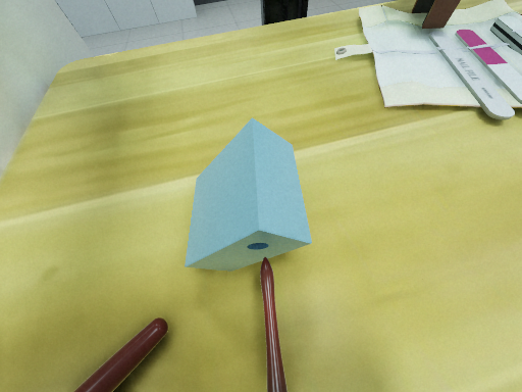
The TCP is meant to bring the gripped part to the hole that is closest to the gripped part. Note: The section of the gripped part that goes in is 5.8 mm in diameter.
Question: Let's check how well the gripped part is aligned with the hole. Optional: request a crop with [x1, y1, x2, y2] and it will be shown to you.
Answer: [220, 240, 330, 350]
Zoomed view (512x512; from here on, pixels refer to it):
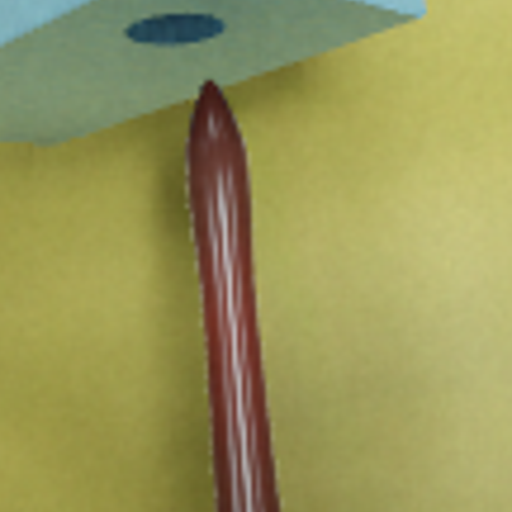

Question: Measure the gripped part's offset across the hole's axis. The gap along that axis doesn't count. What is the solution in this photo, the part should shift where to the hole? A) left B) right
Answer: A

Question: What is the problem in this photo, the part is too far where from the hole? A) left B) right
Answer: B

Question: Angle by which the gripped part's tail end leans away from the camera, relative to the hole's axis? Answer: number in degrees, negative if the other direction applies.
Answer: 1

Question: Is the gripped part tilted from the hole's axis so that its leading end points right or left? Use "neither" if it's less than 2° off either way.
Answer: neither

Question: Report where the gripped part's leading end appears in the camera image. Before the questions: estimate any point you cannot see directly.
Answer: [208, 77]

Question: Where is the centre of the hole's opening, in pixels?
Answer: [175, 30]

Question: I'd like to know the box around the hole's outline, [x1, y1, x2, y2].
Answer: [125, 13, 226, 45]

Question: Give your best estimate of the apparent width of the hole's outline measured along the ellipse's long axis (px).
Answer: 101 px

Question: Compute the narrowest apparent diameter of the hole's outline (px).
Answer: 31 px

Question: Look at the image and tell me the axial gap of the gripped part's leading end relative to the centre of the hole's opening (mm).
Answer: 4 mm

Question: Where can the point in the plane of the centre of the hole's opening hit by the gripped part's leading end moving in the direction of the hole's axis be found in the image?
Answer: [205, 32]
